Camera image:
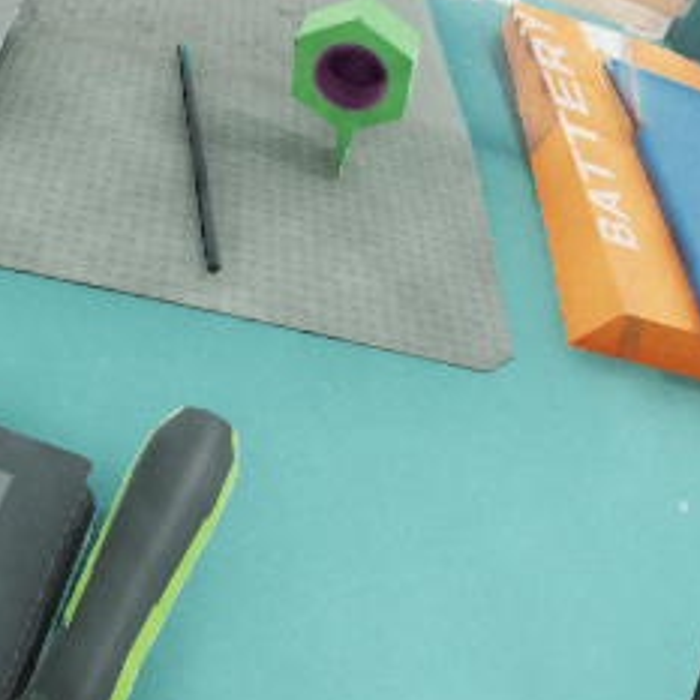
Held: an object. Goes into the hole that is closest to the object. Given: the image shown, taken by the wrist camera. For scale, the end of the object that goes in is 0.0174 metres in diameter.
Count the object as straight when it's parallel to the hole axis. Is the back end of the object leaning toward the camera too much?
No
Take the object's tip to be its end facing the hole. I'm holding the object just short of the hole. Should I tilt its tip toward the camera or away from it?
Away from the camera.
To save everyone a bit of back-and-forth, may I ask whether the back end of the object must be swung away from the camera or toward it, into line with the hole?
Toward
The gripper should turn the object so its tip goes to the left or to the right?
So the tip goes to the left.
